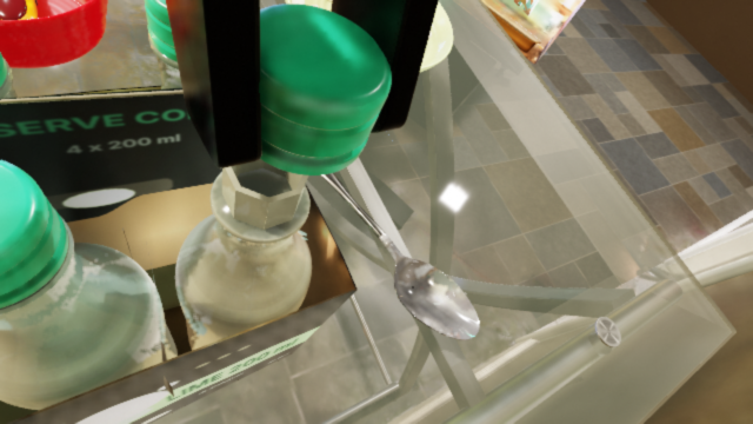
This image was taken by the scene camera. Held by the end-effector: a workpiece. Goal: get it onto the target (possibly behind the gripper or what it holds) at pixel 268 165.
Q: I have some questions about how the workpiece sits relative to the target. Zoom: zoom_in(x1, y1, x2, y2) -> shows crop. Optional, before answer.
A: zoom_in(100, 0, 400, 300)
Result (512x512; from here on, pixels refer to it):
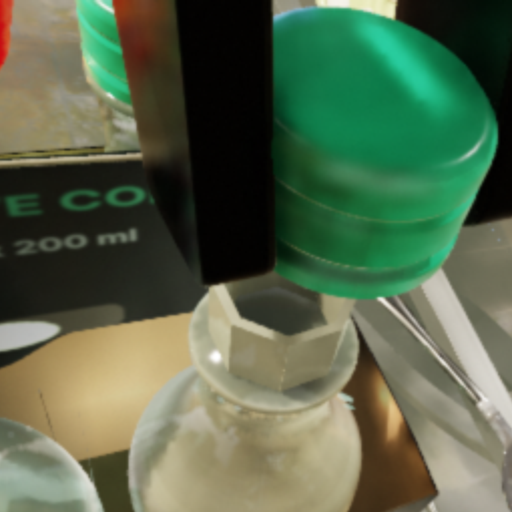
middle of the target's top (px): (287, 282)
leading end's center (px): (345, 211)
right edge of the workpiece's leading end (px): (452, 239)
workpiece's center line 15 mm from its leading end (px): (370, 102)
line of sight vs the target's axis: 36°
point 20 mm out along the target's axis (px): (306, 181)
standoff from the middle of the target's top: 21 mm
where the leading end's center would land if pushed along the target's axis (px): (317, 312)
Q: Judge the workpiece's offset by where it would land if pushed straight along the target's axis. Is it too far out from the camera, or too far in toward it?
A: Too far in toward the camera, 4 mm.
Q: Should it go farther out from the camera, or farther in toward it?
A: Farther out from the camera, 4 mm.
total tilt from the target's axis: 2°
